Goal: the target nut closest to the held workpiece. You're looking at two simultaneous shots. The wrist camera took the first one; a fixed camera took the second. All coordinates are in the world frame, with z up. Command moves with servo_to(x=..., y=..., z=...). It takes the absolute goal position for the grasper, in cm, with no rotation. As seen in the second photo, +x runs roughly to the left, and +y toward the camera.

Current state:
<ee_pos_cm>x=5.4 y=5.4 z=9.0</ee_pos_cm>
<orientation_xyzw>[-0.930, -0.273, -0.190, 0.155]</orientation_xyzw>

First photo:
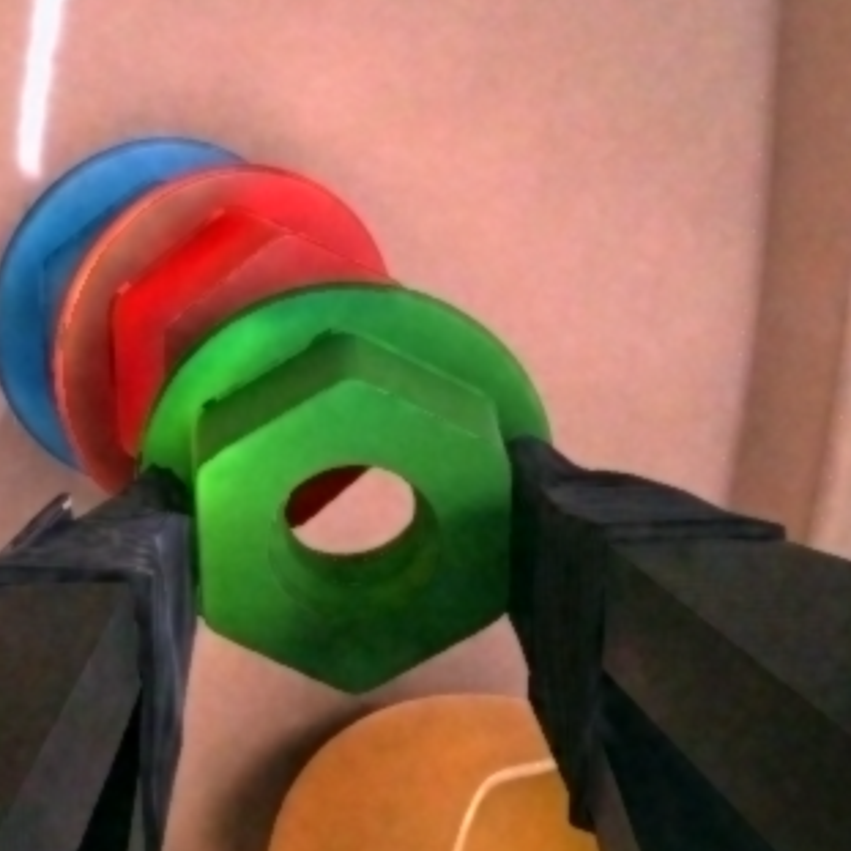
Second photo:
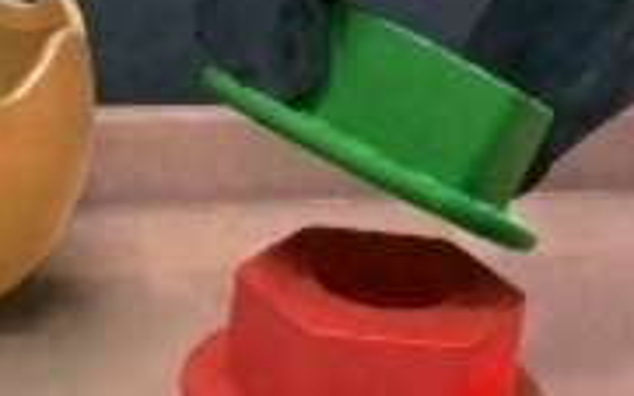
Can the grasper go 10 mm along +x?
servo_to(x=6.4, y=5.4, z=9.0)
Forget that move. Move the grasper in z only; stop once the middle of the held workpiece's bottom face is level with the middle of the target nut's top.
servo_to(x=5.4, y=5.4, z=8.2)
